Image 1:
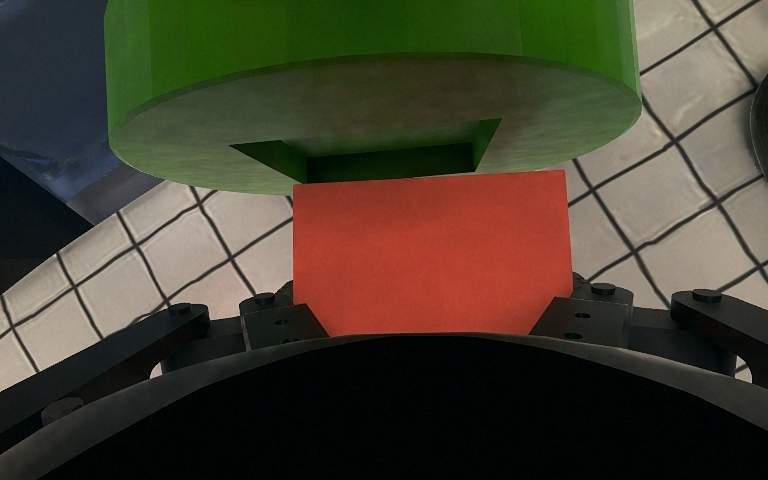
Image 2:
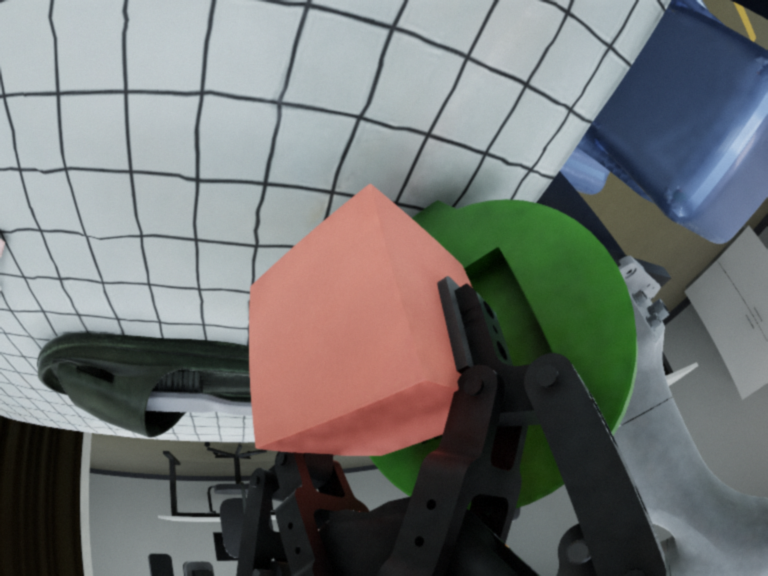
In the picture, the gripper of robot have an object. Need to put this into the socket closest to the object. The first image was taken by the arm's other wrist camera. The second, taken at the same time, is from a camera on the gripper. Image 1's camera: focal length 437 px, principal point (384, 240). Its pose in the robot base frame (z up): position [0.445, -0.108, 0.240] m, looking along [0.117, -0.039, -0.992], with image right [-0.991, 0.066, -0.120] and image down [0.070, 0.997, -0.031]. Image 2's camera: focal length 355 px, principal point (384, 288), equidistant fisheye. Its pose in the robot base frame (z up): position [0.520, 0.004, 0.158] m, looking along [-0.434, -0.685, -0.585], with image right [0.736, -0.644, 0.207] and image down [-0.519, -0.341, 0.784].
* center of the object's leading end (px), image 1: (425, 195)
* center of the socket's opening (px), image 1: (378, 161)
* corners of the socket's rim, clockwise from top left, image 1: (227, 145), (502, 117), (475, 172), (306, 186)
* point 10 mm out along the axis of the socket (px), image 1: (380, 190)
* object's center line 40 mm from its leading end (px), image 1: (430, 317)
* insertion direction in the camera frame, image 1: [-0.07, -1.00, 0.04]
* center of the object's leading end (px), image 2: (424, 361)
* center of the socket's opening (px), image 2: (463, 344)
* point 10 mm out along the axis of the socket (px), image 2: (453, 339)
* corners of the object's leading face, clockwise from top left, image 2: (357, 328), (464, 263), (518, 404), (382, 456)
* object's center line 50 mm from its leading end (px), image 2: (347, 333)
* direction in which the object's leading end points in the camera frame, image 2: [0.62, 0.35, 0.70]
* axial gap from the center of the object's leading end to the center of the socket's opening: 13.7 mm
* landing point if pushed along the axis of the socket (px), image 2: (440, 366)
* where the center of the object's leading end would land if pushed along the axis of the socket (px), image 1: (422, 154)
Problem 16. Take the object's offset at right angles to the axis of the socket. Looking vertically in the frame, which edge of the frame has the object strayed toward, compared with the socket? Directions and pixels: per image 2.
The bottom edge
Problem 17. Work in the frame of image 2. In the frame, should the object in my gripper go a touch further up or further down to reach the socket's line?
up
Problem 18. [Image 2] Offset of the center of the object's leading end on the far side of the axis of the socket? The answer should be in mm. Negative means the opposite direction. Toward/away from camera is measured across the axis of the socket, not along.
+7.9
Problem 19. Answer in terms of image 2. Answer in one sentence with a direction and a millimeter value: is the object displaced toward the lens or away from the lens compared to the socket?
It is displaced 7.9 mm away from the lens.
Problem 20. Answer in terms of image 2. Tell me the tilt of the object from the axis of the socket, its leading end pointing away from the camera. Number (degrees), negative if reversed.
+1
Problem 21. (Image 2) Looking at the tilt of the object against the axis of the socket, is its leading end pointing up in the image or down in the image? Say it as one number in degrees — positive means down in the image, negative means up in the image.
+1
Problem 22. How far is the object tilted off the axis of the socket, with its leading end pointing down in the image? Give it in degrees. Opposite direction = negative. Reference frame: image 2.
+1
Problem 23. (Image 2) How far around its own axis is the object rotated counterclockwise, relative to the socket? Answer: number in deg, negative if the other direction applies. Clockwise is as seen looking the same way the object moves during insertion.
-1
